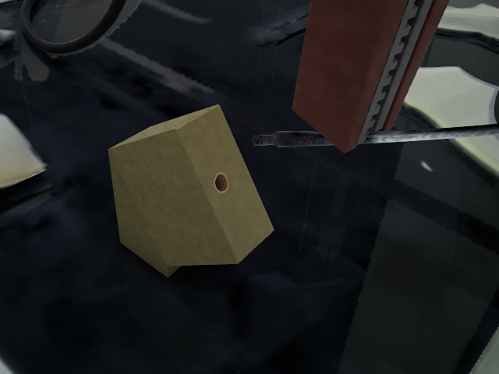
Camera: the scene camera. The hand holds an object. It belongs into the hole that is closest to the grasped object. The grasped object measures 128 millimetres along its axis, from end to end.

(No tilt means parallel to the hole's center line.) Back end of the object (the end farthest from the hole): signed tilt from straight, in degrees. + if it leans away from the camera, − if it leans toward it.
-4°

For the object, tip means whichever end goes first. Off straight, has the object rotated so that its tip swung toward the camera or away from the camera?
Away from the camera

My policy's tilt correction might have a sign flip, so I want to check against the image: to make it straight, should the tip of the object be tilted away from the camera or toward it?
The tip should be tilted toward the camera.

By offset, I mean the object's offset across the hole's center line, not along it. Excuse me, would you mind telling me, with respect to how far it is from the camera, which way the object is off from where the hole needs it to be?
Too far from the camera

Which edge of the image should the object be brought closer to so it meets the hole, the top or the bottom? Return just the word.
bottom

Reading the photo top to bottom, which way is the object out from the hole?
Toward the top

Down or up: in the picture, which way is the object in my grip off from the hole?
up

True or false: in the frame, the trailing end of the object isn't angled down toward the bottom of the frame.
False
